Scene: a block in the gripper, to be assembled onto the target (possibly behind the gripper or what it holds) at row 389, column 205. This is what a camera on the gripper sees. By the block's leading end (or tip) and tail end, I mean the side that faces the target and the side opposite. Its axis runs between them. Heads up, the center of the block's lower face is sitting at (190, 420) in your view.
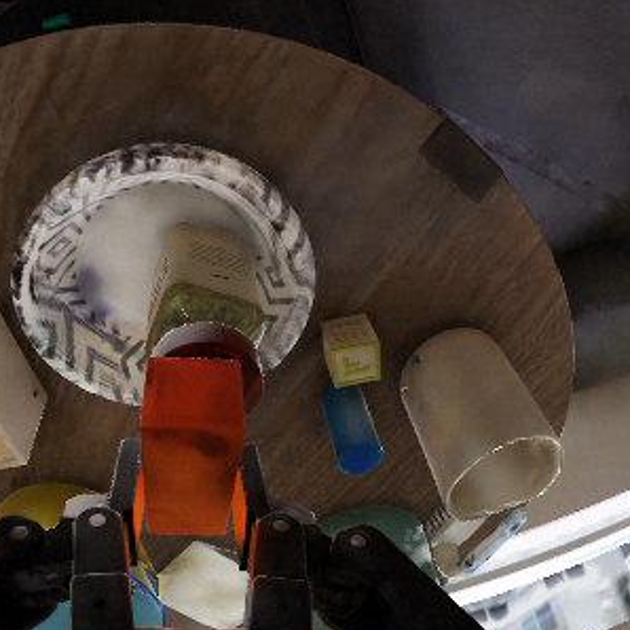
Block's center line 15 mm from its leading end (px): (189, 455)
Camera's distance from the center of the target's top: 18.4 cm
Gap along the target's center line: 16.9 mm
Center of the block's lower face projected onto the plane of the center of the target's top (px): (190, 389)
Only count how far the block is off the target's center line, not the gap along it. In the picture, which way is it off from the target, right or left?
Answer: left
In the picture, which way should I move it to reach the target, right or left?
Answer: right
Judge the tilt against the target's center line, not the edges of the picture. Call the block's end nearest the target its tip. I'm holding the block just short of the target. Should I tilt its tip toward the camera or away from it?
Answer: Away from the camera.
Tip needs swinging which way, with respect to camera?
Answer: Away from the camera.
